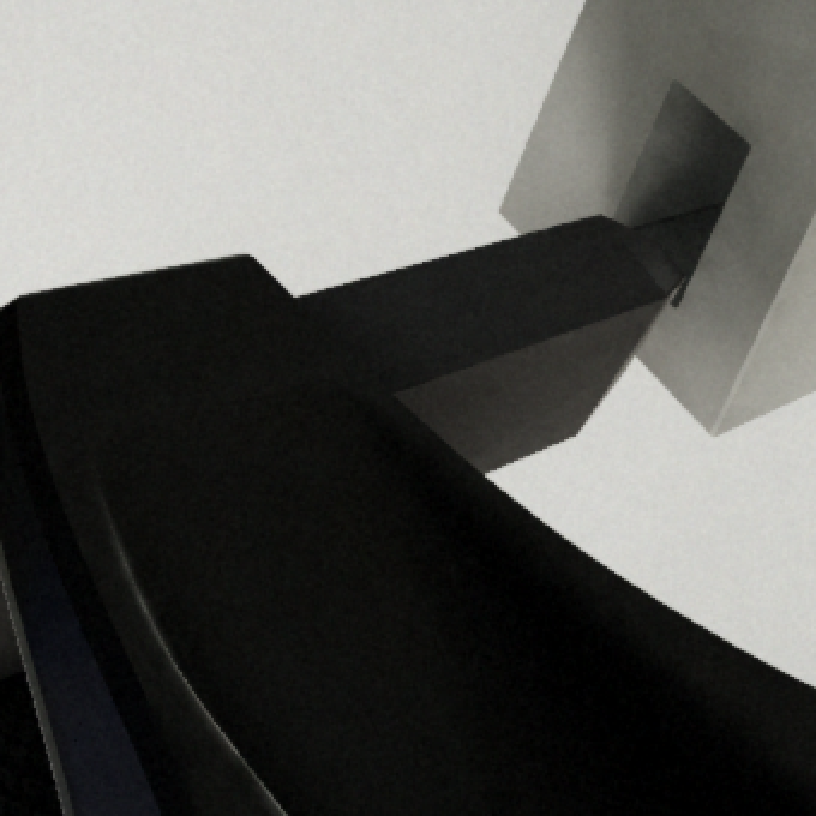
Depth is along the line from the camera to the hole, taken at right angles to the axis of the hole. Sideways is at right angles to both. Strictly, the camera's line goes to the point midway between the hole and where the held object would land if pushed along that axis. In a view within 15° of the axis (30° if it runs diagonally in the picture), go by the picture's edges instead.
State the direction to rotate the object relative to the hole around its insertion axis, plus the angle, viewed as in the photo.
counterclockwise, 8°

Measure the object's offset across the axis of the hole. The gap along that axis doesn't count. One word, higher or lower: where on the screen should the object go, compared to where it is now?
higher

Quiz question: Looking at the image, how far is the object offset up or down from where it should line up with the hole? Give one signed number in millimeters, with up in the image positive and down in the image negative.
-10 mm
